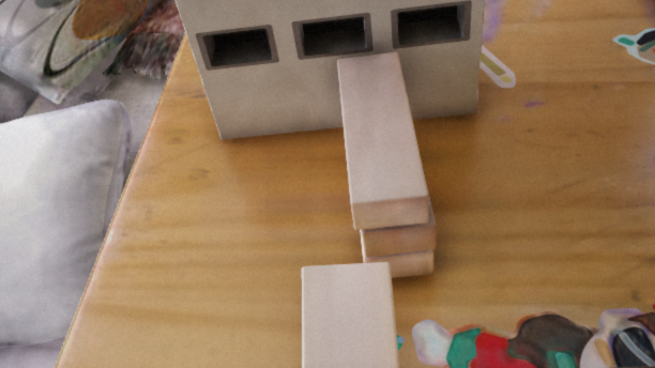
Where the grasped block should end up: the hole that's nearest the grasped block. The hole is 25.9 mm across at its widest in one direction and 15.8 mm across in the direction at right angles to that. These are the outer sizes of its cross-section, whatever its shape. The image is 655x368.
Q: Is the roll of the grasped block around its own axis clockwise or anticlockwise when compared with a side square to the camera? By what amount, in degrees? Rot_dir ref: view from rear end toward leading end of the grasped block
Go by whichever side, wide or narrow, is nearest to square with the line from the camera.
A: anticlockwise, 2°
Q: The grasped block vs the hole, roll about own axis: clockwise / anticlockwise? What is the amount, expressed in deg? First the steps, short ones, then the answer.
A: Across its leading end, its midline runs from [303, 275] to [389, 271]
Matched to the hole, that would run from [304, 276] to [389, 270]
So it's rolled about 2° clockwise
Answer: clockwise, 2°
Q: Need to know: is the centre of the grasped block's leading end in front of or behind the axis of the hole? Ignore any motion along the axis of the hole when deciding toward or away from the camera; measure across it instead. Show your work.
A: Leading end at [346, 273], hole at [333, 36]
Gap along the axis ≈ 106.8 mm
Pushed straight in, it lands at [333, 49]
Its miss has a component of 12.9 px away from the viewer
Scale that way ≈ 2.02 px/mm
Offset = 12.9 / 2.02 = 6.4 mm
Answer: behind
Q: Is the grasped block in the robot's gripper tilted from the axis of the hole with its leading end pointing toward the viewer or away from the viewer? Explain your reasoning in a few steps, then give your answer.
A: If it were straight, the grasped block would be seen about 57° from end-on
It's seen about 67° from end-on
Its rear end leans 67 - 57 = 10° away from the viewer, so its leading end points toward the viewer
Answer: toward
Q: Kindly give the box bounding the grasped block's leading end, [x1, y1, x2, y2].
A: [301, 260, 389, 285]
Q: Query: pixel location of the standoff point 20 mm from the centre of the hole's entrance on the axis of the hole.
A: [335, 67]
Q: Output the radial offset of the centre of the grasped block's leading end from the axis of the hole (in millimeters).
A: 6.4 mm
